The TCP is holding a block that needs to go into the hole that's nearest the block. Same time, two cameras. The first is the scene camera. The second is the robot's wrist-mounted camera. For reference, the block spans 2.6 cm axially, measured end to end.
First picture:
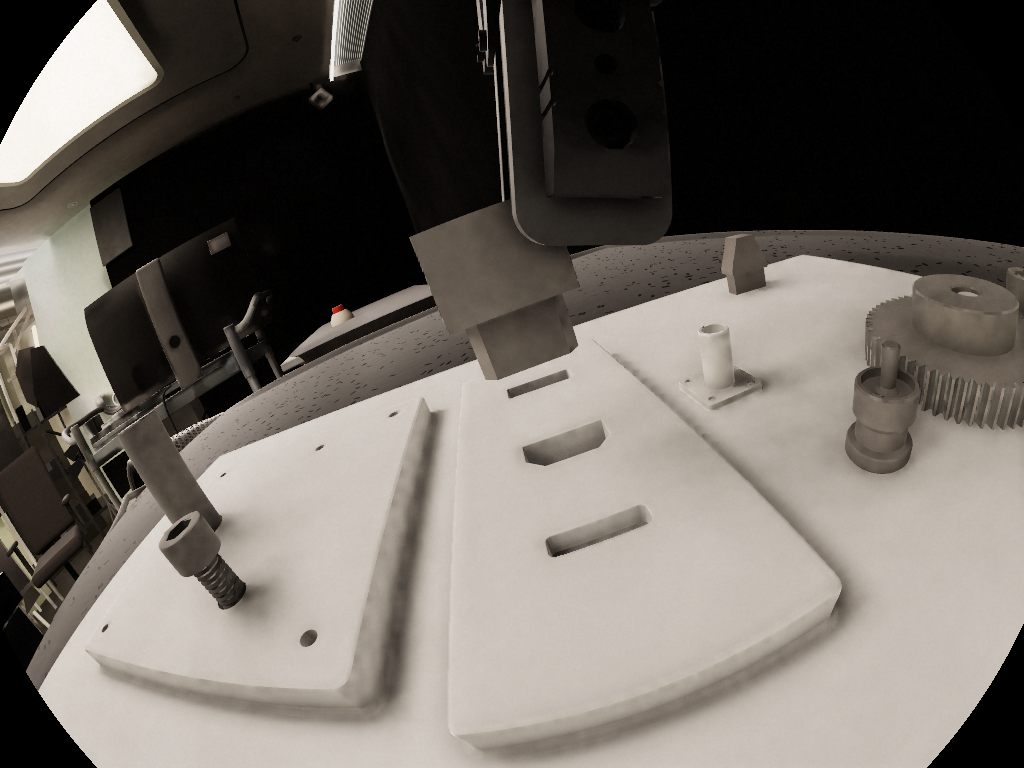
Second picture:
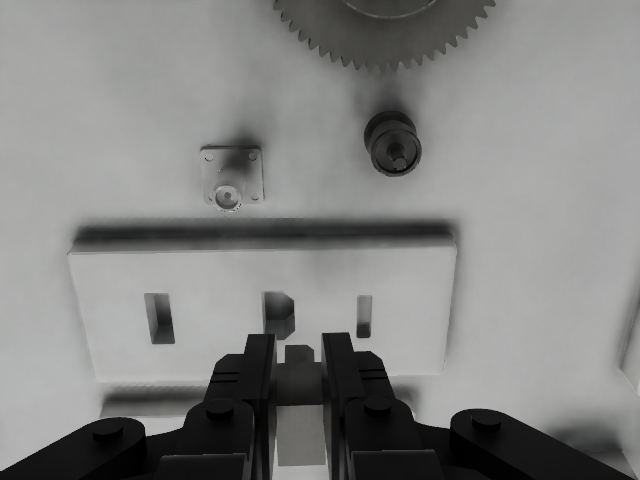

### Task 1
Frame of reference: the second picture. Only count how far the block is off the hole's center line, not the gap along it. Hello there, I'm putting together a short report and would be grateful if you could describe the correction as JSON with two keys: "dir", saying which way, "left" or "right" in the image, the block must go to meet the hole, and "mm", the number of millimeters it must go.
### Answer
{"dir": "left", "mm": 7}
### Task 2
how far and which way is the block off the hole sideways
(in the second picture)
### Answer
7 mm right
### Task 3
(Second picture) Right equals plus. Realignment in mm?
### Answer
-7 mm
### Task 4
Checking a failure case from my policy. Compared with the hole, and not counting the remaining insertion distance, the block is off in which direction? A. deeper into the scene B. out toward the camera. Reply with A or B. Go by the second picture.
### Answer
A
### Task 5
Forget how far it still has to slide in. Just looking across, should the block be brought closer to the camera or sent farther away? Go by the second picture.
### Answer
closer
